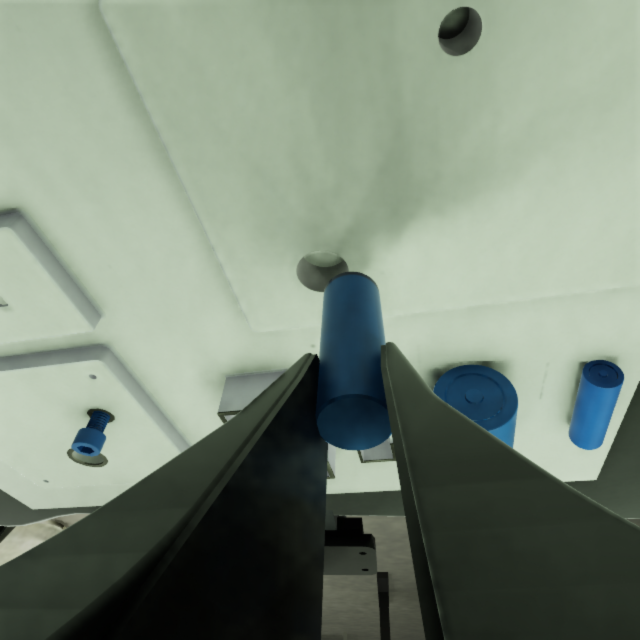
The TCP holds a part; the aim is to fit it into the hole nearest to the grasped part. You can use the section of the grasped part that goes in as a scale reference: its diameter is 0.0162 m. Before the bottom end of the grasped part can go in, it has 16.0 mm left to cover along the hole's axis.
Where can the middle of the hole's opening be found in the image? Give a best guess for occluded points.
[322, 272]
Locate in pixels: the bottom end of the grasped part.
[351, 295]
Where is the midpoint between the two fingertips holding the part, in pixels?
[349, 360]
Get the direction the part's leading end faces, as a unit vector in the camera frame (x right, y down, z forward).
[0.05, -0.56, 0.82]
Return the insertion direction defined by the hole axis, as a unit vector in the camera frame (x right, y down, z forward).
[0.05, -0.70, 0.71]
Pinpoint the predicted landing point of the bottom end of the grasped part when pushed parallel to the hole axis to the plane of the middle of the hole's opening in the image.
[351, 261]
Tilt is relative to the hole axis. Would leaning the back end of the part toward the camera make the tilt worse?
Yes
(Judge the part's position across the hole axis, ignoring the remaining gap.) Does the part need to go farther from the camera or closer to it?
Farther from the camera, by 5 mm.
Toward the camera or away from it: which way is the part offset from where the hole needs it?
Toward
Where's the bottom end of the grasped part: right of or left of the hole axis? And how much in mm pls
Right, 9 mm
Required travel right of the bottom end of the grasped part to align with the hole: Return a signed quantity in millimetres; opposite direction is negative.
-9
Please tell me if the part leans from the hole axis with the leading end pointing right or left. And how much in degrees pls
0°
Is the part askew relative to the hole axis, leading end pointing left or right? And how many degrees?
0°
